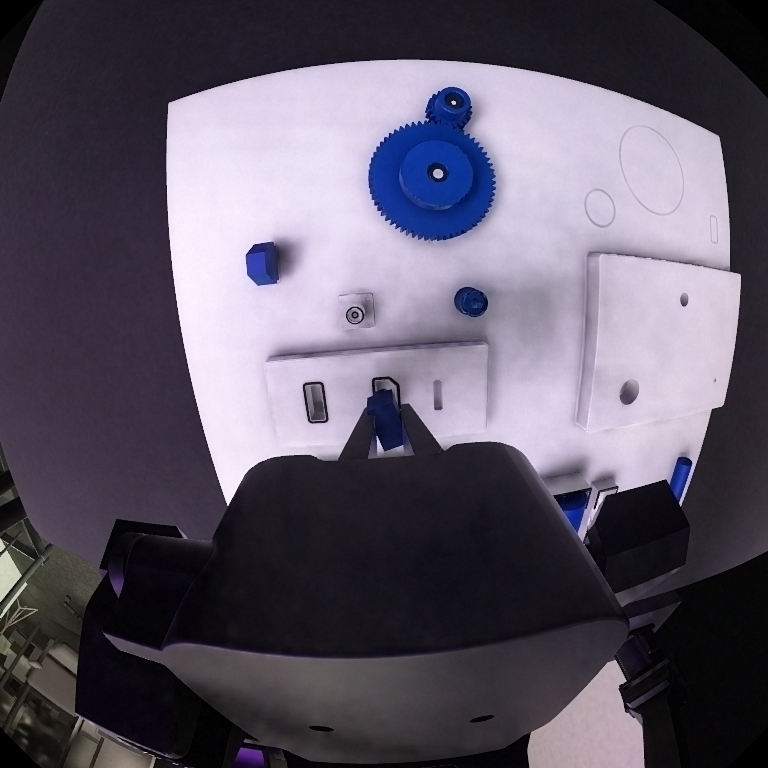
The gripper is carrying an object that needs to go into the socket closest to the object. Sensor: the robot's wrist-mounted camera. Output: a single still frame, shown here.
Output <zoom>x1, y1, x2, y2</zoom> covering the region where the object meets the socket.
<zoom>340, 370, 440, 470</zoom>
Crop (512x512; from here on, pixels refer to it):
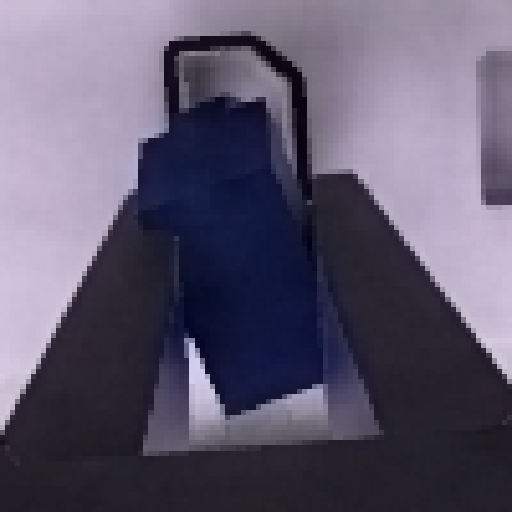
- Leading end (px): (238, 174)
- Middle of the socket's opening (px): (239, 140)
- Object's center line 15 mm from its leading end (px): (244, 239)
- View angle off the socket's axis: 21.0°
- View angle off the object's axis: 23.1°
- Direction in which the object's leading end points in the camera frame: [-0.02, -0.34, 0.94]
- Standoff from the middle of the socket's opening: 7 mm
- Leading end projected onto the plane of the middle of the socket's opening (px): (236, 149)
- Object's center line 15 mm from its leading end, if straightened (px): (245, 237)
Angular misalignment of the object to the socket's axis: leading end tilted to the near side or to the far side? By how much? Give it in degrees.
1.0° to the near side
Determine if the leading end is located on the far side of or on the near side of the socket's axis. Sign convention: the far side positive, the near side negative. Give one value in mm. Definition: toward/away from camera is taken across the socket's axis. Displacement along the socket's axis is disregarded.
1
